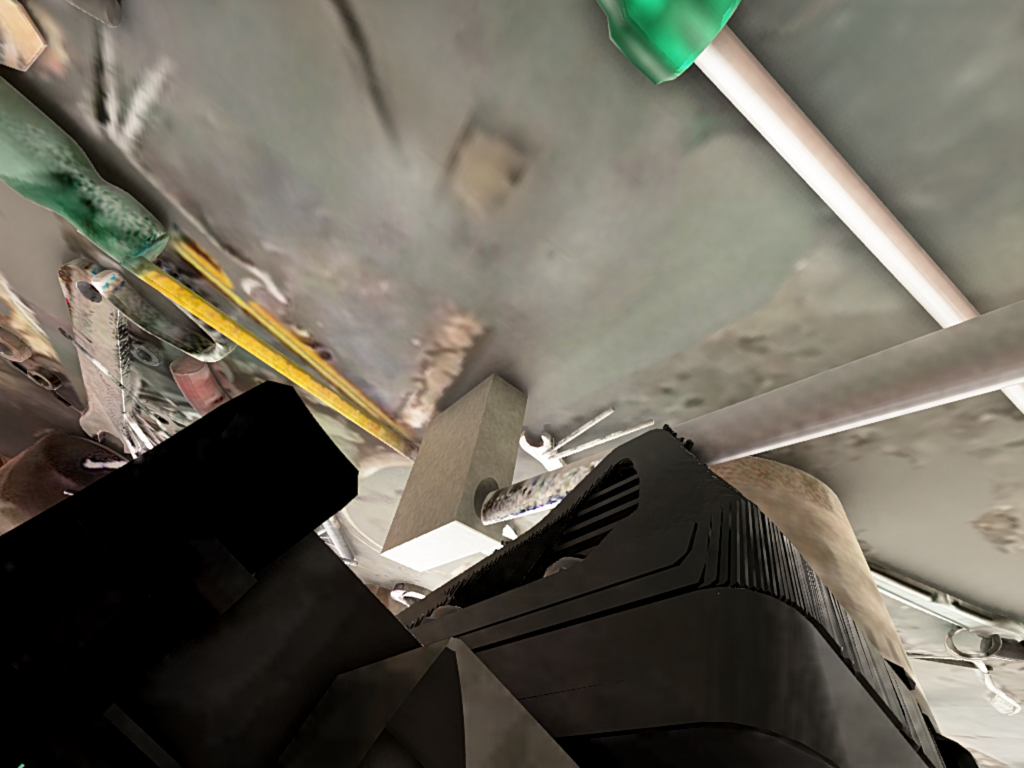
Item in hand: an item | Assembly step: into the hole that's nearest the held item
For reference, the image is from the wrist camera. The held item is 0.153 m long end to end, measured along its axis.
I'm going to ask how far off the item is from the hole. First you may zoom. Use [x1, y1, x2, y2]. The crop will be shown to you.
[430, 430, 590, 590]
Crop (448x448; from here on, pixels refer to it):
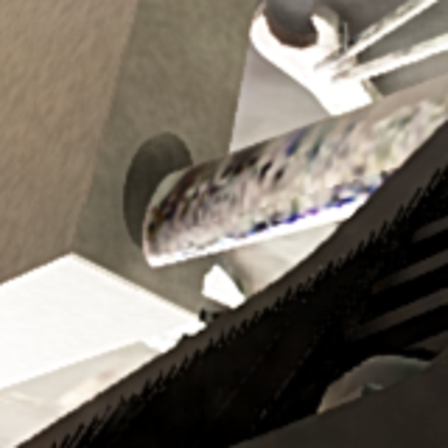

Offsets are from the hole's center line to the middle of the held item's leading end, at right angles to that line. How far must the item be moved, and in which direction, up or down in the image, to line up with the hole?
3.7 mm up

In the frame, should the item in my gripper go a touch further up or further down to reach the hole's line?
up

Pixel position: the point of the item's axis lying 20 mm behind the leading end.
(253, 191)

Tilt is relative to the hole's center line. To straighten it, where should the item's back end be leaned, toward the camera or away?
It should be leaned away from the camera.

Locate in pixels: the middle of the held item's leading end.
(163, 219)

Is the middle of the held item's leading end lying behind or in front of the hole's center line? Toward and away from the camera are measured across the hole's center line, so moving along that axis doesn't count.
in front

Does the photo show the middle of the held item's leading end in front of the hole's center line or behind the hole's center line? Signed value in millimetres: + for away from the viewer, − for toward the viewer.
-2.5

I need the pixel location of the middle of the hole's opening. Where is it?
(160, 190)

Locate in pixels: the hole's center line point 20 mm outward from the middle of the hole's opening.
(254, 146)

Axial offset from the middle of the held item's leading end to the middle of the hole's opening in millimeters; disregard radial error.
1.4 mm

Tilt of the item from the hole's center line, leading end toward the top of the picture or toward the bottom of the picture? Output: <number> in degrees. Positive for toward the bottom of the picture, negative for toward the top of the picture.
-3

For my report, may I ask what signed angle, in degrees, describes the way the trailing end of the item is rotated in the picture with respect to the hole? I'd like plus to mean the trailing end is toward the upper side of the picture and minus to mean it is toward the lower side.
-3°

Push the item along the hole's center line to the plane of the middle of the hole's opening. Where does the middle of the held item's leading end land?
(157, 221)
